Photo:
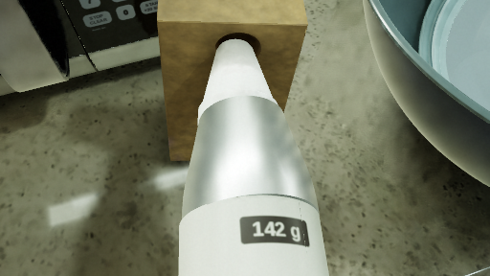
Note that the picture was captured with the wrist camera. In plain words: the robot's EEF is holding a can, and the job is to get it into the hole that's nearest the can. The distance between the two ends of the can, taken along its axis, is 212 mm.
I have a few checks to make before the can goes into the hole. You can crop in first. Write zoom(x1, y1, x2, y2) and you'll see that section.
zoom(130, 0, 320, 190)
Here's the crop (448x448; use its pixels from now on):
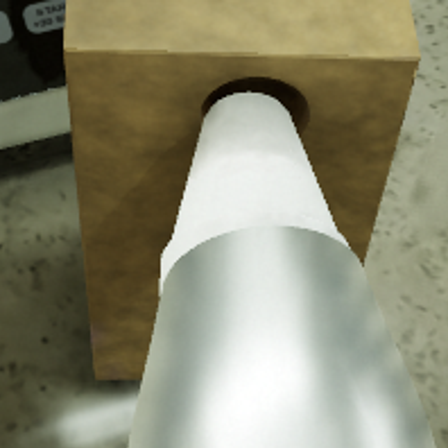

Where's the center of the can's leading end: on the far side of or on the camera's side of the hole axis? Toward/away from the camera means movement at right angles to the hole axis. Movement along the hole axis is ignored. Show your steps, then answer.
Leading end at (246,115), hole at (255,116)
Gap along the axis ≈ 2.1 mm
Pushed straight in, it lands at (246,108)
Its miss has a component of 8.8 px towards the camera
Scale that way ≈ 3.39 px/mm
Offset = 8.8 / 3.39 = 2.6 mm
=> camera's side

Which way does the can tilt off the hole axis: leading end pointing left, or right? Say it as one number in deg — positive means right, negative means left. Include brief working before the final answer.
Leading end at (246,115)
50 mm back along its center line: (261,314)
If it were straight, that would be at (261,314)
The difference has a component of 0.7 px right
At about 5.47 px/mm, that's 0.7 / 5.47 = 0.1 mm
Its rear end leans asin(0.1 / 50) = 0° that way
=> 0

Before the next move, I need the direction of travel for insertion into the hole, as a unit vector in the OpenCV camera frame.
[-0.07, -0.84, 0.54]

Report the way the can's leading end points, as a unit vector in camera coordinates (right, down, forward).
[-0.07, -0.84, 0.54]

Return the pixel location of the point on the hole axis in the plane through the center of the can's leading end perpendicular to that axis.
(255,123)
